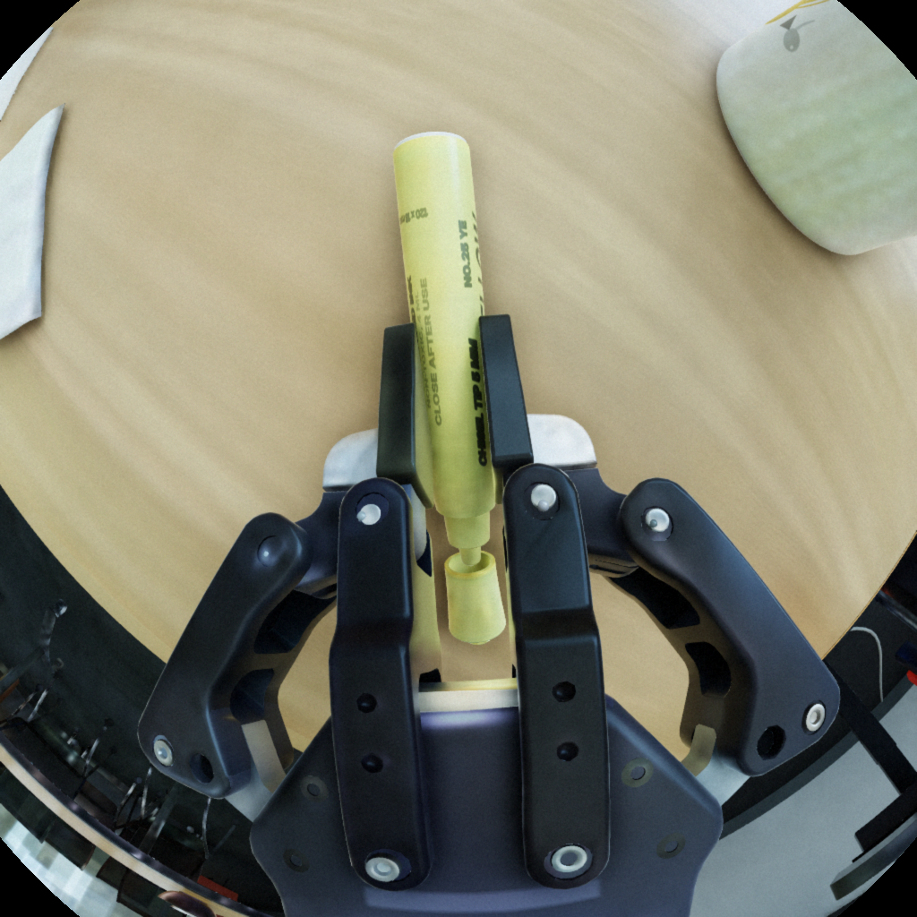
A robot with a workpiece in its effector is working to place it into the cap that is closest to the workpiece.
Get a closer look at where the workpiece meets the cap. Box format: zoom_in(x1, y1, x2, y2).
zoom_in(360, 470, 540, 650)
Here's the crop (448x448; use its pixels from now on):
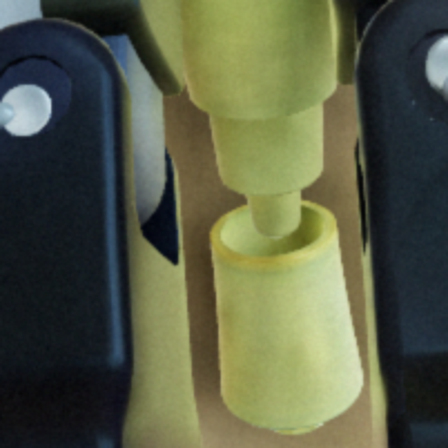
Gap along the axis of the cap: 2.6 mm

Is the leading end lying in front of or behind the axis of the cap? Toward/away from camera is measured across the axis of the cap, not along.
In front

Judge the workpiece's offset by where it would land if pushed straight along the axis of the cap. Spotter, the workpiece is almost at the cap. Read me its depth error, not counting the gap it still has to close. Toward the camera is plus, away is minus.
+6.9 mm
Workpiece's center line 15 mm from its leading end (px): [266, 122]

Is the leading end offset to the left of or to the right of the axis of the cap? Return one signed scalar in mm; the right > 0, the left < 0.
0.4
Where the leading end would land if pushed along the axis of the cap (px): [280, 258]
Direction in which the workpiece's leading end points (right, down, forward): [0.09, 0.95, 0.31]
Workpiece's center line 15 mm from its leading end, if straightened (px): [263, 119]
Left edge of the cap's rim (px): [221, 234]
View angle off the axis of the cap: 60°

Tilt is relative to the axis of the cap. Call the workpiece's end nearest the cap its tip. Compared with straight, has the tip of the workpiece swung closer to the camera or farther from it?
farther

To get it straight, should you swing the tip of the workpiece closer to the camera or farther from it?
closer
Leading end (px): [278, 239]
